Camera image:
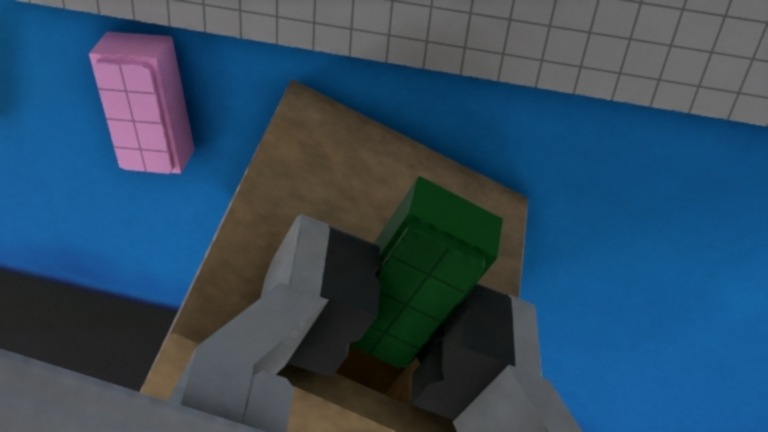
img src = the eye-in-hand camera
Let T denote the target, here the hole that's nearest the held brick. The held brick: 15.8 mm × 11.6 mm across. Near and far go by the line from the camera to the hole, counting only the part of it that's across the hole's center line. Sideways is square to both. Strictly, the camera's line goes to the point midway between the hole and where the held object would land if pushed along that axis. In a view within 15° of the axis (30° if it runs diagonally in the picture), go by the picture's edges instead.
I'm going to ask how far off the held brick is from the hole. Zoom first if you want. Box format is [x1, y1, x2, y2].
[240, 172, 500, 432]
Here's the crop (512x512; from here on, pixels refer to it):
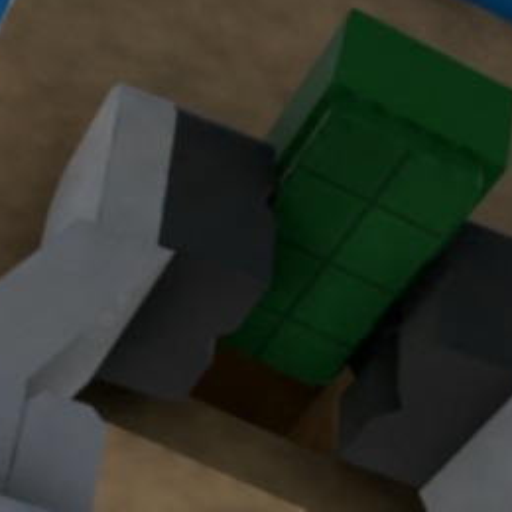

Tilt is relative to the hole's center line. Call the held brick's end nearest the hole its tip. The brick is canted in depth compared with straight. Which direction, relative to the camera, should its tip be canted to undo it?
Away from the camera

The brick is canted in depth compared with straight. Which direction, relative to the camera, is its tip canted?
Toward the camera

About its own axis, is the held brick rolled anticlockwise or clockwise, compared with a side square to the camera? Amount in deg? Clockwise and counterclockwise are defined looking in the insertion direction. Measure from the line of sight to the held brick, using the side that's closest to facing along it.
16° anticlockwise

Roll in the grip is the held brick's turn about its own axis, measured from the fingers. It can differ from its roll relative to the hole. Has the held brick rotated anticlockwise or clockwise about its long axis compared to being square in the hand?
Clockwise

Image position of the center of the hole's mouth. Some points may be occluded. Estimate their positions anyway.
[263, 359]

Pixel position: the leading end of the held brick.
[259, 320]

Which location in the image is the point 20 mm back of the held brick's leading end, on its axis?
[360, 184]

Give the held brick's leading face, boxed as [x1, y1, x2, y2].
[176, 242, 345, 391]

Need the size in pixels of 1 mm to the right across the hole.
11.0

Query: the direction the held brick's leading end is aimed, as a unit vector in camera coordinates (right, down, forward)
[-0.43, 0.65, 0.63]

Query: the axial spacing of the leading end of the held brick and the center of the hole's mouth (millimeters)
3.0

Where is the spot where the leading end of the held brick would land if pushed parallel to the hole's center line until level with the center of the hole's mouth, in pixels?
[245, 338]
